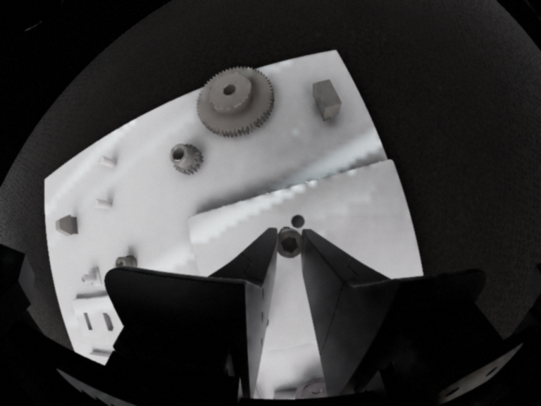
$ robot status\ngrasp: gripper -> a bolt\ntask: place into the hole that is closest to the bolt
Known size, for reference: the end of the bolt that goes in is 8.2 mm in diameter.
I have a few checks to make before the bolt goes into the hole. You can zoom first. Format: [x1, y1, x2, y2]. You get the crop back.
[250, 180, 350, 280]
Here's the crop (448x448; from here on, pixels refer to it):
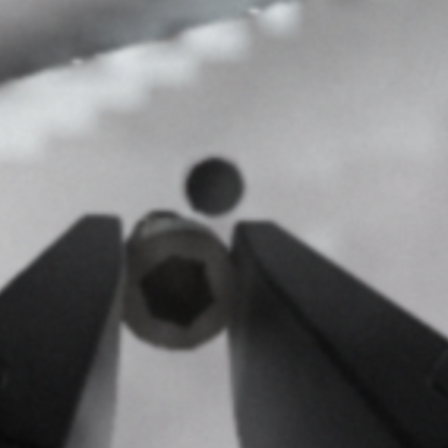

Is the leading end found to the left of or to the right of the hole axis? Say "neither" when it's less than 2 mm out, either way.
left

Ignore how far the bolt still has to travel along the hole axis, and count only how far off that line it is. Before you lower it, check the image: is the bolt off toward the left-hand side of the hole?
Yes

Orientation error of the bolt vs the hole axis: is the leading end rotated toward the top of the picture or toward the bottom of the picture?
up

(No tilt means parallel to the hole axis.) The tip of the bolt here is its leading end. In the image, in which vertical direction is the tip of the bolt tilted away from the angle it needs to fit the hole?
Up

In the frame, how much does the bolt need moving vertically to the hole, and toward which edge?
7.9 mm, toward the top edge
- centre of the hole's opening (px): (212, 183)
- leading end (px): (161, 241)
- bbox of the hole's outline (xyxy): [180, 151, 244, 215]
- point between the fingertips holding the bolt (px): (163, 264)
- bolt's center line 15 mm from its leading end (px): (169, 264)
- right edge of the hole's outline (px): (244, 183)
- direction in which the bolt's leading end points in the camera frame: [0.01, -0.04, 1.00]
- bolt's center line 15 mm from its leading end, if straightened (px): (152, 244)
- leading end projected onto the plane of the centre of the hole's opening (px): (169, 239)
